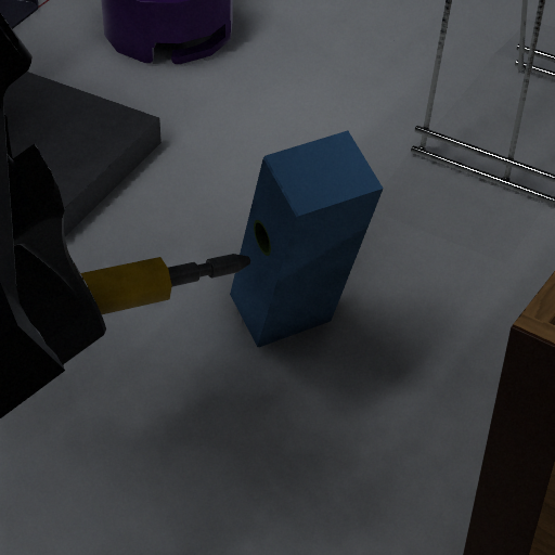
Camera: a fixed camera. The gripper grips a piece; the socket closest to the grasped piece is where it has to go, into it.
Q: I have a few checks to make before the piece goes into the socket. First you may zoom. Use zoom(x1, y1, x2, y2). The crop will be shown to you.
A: zoom(180, 140, 380, 340)
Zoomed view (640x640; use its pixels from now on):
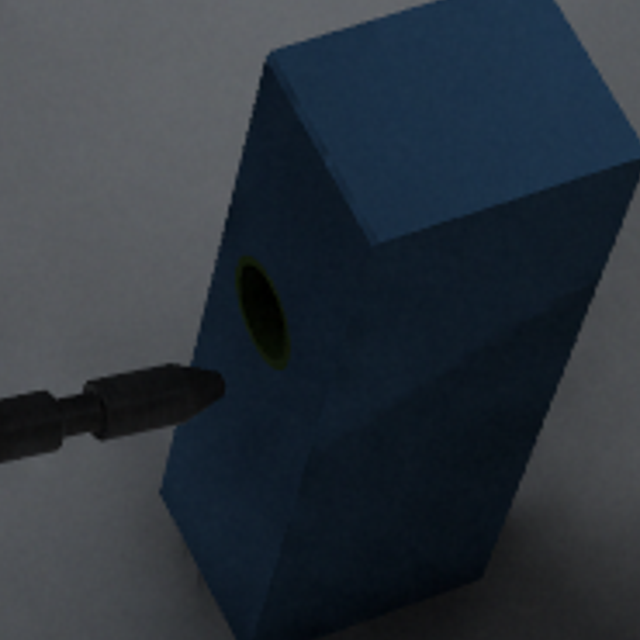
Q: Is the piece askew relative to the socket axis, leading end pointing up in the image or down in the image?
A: Down
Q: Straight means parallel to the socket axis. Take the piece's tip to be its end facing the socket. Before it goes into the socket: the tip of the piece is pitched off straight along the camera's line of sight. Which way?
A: Away from the lens
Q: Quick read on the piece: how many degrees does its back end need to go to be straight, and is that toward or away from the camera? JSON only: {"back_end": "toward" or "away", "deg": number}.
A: {"back_end": "away", "deg": 7}
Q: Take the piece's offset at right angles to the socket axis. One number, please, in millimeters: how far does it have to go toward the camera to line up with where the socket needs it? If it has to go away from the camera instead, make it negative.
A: -6.2 mm
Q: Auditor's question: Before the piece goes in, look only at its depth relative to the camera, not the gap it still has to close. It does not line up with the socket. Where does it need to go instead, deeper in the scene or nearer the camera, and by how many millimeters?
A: Deeper in the scene, 6.2 mm
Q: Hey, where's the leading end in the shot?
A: (221, 383)
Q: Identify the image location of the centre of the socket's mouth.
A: (262, 312)
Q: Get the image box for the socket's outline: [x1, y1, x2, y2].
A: [240, 264, 285, 360]
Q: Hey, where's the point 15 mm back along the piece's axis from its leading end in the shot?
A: (82, 413)
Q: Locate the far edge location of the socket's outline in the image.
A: (246, 318)
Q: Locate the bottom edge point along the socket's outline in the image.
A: (278, 360)
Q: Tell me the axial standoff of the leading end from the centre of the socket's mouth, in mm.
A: 8.7
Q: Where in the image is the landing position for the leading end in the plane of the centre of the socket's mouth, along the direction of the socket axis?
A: (300, 357)
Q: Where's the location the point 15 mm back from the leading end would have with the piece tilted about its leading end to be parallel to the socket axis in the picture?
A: (80, 431)
